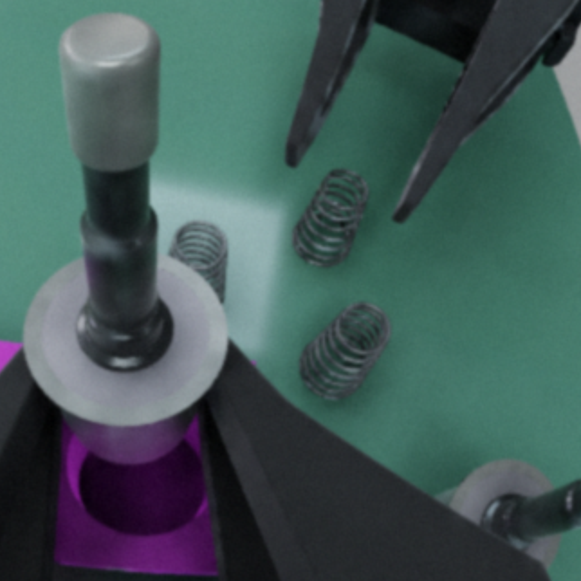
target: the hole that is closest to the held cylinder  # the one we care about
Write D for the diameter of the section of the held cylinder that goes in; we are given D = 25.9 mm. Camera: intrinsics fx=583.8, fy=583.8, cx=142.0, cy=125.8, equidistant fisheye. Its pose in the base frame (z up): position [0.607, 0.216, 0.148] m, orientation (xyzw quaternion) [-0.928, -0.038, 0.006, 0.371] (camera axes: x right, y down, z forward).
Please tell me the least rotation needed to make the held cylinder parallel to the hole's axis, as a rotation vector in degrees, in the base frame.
[5, 2, 0]
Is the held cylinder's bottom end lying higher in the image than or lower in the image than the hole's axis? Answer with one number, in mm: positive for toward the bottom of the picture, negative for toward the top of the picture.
-11.0
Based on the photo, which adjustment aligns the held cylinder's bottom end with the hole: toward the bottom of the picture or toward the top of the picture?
Down
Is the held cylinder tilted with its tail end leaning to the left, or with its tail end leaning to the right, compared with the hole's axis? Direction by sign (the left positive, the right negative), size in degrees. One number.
+1
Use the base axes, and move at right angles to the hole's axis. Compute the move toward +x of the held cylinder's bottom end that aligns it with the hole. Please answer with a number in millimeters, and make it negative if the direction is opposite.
+3.6
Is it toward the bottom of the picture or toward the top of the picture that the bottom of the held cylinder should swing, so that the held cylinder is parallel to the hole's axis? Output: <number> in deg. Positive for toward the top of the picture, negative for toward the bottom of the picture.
+5
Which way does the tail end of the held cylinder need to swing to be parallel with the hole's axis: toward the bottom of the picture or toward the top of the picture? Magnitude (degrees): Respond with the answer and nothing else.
Down, 5°
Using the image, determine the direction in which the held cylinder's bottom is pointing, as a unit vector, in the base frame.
[0.03, -0.08, -1.00]
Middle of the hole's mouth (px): (144, 461)
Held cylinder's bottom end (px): (130, 406)
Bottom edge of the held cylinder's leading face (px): (129, 465)
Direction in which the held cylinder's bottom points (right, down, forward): [0.01, 0.75, 0.67]
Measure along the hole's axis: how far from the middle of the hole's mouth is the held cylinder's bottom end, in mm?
Can't tell exactly from nearly end-on: roughly 0 to 12 mm. A look from the side would settle it.
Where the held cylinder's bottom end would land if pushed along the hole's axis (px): (130, 409)
